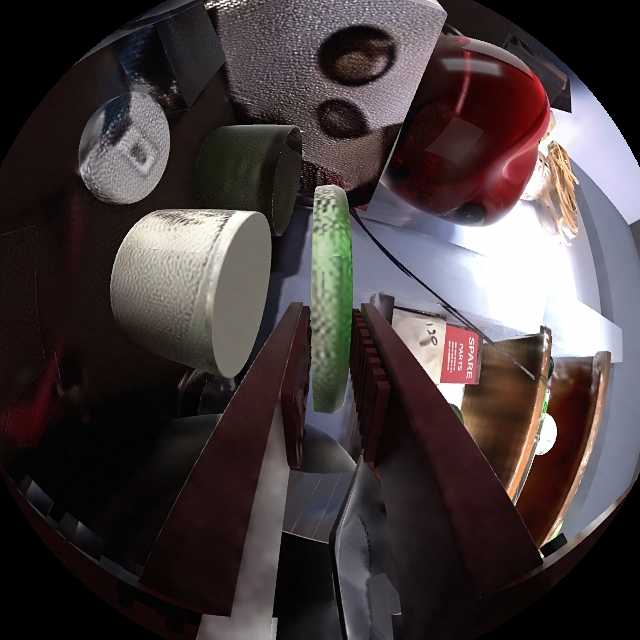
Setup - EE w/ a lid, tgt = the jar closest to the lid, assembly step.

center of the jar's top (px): [248, 296]
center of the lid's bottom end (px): [316, 299]
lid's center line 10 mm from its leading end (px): [334, 299]
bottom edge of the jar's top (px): [236, 375]
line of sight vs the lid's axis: 88.5°
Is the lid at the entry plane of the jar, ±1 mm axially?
no
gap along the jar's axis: 45.1 mm
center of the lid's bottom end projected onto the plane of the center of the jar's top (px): [238, 284]
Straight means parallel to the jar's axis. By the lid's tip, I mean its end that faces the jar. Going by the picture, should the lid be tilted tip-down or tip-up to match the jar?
tip-up
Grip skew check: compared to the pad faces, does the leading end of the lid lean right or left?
left
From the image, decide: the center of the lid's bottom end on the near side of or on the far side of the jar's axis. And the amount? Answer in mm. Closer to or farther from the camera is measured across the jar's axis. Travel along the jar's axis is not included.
Hard to tell from this view: probably between 29.0 mm to the near side and 18.0 mm to the near side. I'd look again from closer, or from another side.
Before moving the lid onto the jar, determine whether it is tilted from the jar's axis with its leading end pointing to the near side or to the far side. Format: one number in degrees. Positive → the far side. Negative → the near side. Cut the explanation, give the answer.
0.9
